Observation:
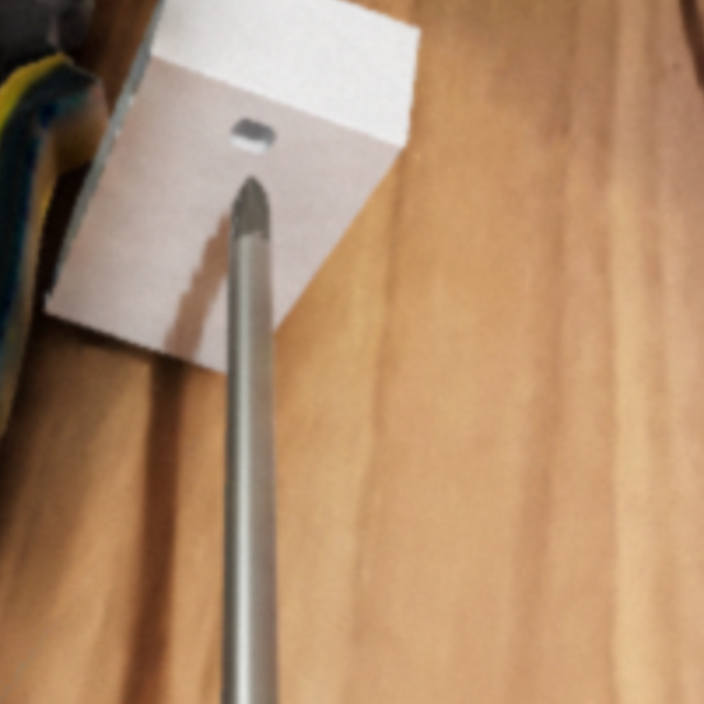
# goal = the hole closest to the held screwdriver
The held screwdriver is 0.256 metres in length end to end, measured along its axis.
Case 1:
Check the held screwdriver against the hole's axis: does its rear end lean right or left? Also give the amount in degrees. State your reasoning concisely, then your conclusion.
Leading end at [250, 177]
50 mm back along its center line: [249, 461]
If it were straight, that would be at [186, 482]
The difference has a component of 55.8 px right
At about 8.46 px/mm, that's 55.8 / 8.46 = 6.6 mm
Its rear end leans asin(6.6 / 50) = 8° that way, so its leading end points left
Answer: Right, 8 degrees
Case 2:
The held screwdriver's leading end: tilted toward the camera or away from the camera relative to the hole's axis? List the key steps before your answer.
If it were straight, the held screwdriver would be seen about 48° from end-on
It's seen about 41° from end-on
Its rear end leans 48 - 41 = 7° toward the camera, so its leading end points away from the camera
Answer: Away
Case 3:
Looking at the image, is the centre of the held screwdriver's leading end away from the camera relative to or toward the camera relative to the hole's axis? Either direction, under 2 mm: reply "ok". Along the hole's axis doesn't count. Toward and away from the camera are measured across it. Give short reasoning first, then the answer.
Leading end at [250, 177], hole at [252, 136]
Gap along the axis ≈ 3.1 mm
Pushed straight in, it lands at [253, 162]
Its miss has a component of 24.6 px away from the camera
Scale that way ≈ 4.77 px/mm
Offset = 24.6 / 4.77 = 5.2 mm
Answer: Away
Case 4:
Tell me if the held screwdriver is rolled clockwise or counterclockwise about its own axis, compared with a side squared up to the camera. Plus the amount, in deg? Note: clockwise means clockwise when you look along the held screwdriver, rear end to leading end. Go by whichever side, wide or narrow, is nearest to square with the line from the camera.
Hard to tell from this view: somewhere between 47 degrees clockwise and 14 degrees clockwise. A closer look or another angle would help.
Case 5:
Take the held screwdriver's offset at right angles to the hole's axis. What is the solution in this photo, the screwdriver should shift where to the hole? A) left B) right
A
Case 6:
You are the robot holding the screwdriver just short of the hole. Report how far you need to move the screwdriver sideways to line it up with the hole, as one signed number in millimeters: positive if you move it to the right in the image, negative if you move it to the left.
-0.9 mm
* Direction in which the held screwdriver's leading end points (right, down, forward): [0.04, -0.71, 0.71]
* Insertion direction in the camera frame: [0.19, -0.77, 0.60]
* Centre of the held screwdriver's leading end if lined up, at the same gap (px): [248, 152]
